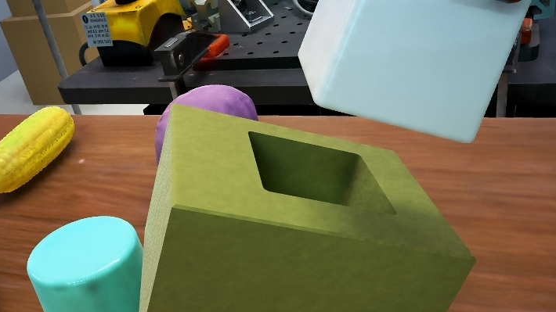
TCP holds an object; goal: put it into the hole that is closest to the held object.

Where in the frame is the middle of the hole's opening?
(317, 170)

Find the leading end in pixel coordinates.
(376, 97)

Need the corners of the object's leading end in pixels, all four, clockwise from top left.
(295, 56), (424, 90), (473, 147), (312, 106)

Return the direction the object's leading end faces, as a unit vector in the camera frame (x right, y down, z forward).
[-0.26, 0.82, 0.51]

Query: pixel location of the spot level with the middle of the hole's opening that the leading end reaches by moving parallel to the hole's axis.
(336, 198)

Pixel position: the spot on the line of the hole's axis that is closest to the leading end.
(353, 75)

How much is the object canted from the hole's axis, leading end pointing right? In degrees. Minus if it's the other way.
0

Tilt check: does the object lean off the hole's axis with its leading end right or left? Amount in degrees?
0°

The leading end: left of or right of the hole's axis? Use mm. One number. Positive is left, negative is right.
-7.1

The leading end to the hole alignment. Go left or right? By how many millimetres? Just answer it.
7.1 mm left

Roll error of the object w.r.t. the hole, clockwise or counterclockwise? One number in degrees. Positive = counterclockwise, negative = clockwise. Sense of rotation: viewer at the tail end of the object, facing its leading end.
-5

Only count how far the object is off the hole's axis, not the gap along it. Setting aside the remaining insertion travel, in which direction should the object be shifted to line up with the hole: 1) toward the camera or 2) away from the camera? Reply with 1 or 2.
2

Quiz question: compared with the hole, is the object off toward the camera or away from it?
Toward it

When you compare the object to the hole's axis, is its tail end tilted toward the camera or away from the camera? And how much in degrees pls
1° toward

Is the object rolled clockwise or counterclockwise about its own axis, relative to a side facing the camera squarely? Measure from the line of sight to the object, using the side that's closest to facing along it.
Counterclockwise
